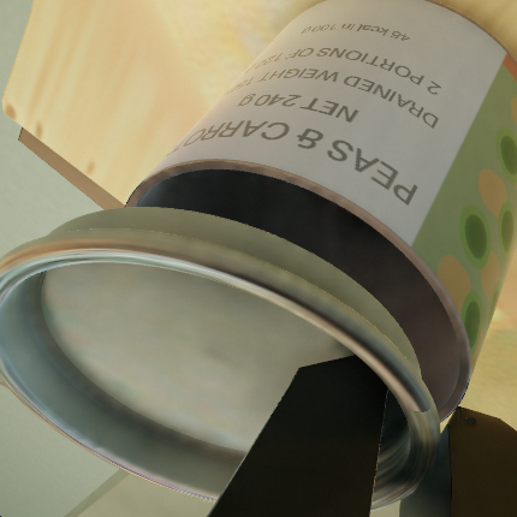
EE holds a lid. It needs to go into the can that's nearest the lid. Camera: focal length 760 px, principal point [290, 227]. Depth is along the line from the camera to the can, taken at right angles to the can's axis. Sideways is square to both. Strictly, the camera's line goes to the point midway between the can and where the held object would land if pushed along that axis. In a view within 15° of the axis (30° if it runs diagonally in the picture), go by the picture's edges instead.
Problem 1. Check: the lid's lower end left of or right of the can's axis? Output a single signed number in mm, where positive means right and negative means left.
-5.4

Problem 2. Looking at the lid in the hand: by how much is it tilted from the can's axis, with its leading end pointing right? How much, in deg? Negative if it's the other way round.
-11

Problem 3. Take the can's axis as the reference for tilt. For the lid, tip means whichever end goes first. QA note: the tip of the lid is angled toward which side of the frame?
Left

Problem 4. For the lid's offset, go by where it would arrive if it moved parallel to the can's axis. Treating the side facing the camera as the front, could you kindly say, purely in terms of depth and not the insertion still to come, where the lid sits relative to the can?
In front of it

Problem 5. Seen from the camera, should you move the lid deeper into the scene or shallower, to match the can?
Deeper
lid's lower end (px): [218, 351]
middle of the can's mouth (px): [281, 318]
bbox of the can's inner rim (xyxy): [127, 170, 459, 435]
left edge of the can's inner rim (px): [128, 220]
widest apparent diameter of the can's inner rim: 368 px
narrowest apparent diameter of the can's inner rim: 211 px
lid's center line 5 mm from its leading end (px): [207, 380]
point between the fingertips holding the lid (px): [400, 426]
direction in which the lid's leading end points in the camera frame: [0.25, -0.71, 0.66]
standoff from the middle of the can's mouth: 15.6 mm
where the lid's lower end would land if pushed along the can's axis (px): [266, 278]
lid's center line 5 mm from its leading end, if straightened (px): [201, 377]
